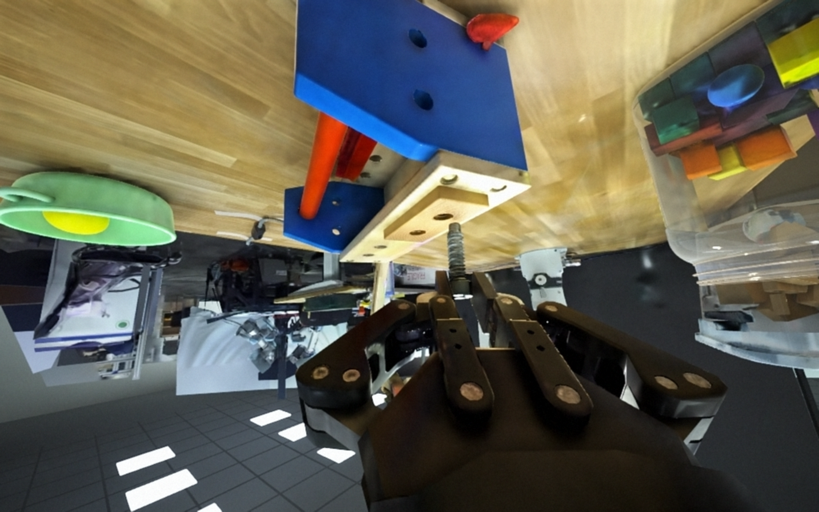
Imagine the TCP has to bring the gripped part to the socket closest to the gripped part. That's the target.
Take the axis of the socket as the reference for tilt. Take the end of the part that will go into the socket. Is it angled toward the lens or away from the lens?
Away from the lens
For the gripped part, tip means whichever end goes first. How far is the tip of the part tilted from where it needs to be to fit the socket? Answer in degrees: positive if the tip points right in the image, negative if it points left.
+2.7°
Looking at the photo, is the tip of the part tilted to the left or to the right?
To the right.
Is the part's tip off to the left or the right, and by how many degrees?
The right, 2.7°
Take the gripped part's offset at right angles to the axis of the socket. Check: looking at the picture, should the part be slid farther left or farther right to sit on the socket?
Farther left
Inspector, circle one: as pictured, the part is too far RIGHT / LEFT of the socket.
Right
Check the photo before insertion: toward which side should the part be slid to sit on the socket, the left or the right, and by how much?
The left, 7.1 mm
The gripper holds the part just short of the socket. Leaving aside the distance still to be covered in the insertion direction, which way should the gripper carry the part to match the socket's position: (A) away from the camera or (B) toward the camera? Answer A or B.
B
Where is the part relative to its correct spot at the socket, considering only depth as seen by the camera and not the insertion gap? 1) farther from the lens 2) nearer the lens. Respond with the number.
1
